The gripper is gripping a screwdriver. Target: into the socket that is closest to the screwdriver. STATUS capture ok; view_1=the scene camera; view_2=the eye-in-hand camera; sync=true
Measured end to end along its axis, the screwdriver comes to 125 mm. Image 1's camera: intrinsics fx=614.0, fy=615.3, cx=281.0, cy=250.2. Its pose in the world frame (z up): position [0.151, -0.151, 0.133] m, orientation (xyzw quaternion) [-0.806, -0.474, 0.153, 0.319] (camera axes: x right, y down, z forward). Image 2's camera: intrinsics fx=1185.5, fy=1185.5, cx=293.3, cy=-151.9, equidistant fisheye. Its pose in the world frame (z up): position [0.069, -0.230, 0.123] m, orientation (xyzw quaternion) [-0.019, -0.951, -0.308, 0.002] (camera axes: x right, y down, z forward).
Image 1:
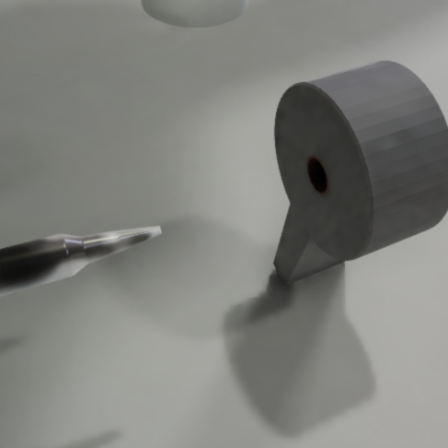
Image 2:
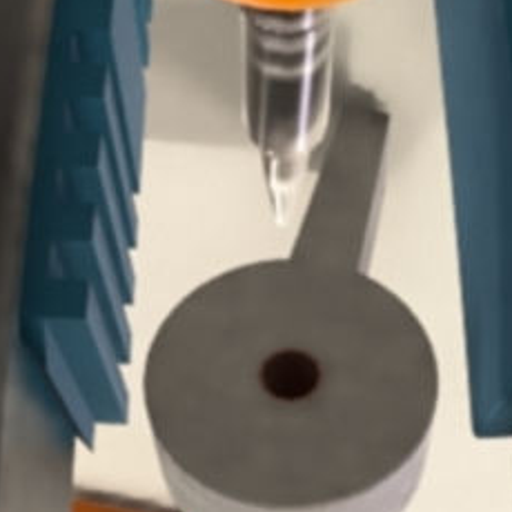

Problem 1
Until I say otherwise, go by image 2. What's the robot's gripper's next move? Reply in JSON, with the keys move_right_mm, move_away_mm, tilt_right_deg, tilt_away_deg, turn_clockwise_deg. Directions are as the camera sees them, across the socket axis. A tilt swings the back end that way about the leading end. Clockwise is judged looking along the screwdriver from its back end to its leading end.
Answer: {"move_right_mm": 0.4, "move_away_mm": 0.1, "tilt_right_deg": -2, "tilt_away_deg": 4, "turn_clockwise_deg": 0}
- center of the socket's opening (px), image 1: [317, 175]
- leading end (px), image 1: [159, 229]
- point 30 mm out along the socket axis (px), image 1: [184, 220]
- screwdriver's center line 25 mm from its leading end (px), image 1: [21, 266]
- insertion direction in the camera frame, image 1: [0.87, -0.33, 0.36]
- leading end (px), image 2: [283, 219]
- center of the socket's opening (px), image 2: [290, 375]
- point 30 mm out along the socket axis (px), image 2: [287, 245]
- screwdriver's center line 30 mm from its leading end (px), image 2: [287, 35]
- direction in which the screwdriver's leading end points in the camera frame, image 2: [-0.02, 0.77, 0.64]
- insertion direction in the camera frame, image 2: [0.01, 0.81, 0.59]
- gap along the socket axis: 35.0 mm
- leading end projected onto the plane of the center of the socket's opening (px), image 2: [287, 375]
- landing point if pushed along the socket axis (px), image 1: [318, 176]
